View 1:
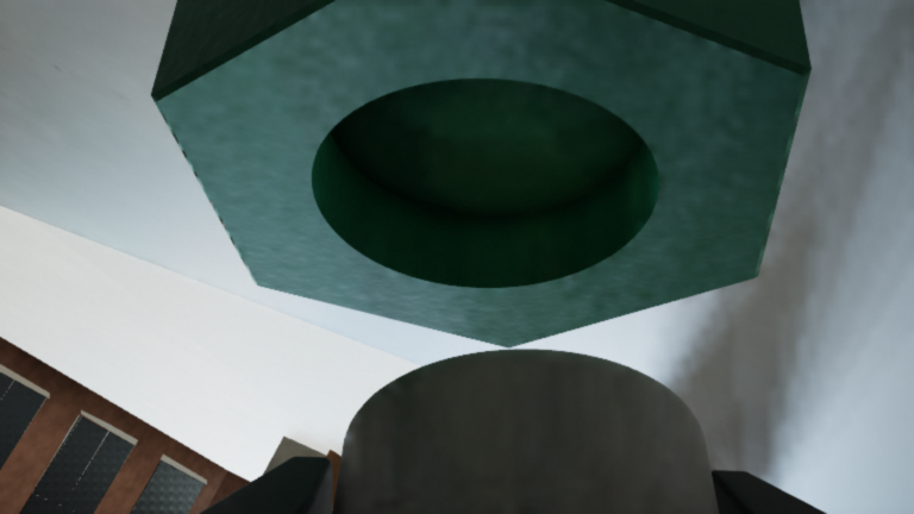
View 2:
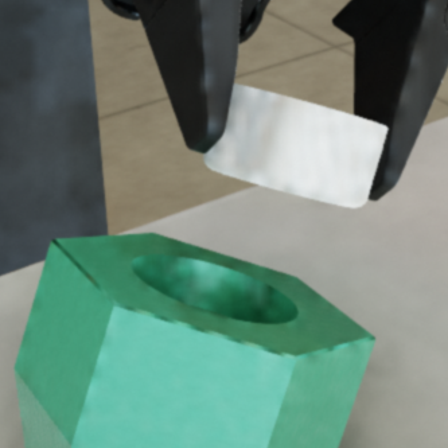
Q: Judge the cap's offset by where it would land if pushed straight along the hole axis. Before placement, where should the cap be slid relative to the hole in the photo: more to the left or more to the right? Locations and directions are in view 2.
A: It should be slid more to the left.

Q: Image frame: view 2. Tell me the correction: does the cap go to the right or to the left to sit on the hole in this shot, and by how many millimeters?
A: To the left, 7 millimeters

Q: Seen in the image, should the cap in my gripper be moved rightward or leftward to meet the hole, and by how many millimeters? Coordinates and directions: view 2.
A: Leftward, 7 mm

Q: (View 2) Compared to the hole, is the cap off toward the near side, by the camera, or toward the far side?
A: Toward the near side, 3 mm.

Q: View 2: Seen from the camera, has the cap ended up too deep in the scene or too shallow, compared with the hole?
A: Too shallow

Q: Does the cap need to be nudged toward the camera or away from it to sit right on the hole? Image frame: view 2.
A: Away from it

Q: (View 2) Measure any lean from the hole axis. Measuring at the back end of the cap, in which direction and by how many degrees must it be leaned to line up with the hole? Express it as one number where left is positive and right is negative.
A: -3°

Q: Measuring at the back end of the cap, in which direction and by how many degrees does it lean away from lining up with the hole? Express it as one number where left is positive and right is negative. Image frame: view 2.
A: +3°

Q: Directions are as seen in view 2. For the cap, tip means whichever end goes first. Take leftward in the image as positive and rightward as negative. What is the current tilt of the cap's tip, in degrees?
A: -3°

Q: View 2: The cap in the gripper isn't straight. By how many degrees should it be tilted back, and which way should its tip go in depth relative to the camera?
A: 8°, tip away from the camera
